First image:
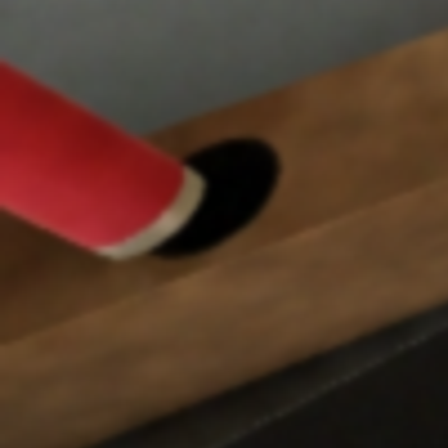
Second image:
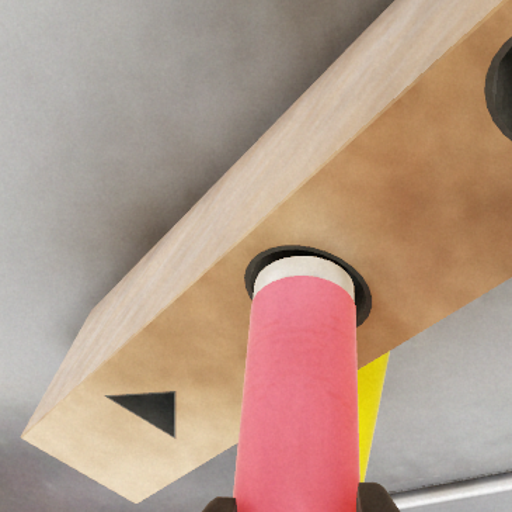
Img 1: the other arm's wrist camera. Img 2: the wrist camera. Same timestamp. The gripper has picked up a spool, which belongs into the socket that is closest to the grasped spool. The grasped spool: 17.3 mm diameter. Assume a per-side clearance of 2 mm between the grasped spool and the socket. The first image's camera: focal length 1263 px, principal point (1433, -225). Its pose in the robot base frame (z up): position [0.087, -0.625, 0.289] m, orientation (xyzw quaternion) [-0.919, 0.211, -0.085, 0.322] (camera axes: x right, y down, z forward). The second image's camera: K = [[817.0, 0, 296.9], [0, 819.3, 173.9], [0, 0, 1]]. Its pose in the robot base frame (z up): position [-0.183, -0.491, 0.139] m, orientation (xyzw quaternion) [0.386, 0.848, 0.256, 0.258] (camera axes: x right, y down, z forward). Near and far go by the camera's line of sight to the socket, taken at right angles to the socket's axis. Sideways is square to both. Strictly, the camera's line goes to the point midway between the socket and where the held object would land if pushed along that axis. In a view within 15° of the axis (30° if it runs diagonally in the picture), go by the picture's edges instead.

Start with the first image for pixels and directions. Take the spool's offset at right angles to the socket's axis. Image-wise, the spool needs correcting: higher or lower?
Higher
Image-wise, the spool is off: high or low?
Low
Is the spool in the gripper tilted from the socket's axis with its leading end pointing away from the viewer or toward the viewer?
Toward
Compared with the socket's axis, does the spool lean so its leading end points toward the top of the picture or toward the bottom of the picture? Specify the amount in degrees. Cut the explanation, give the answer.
Down, 2.2°
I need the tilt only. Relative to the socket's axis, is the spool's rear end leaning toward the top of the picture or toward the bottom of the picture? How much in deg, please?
Up, 2.2°
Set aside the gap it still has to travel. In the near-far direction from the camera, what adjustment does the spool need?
Move it nearer the camera.
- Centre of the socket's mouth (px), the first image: (209, 196)
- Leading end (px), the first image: (155, 215)
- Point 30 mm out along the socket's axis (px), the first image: (83, 132)
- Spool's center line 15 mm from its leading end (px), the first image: (83, 177)
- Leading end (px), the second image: (304, 287)
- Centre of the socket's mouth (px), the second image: (307, 292)
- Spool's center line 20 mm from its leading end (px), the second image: (300, 388)
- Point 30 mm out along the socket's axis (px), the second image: (261, 438)
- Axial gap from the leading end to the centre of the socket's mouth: 4.5 mm
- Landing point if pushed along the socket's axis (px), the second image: (310, 268)
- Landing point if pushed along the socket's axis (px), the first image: (174, 224)
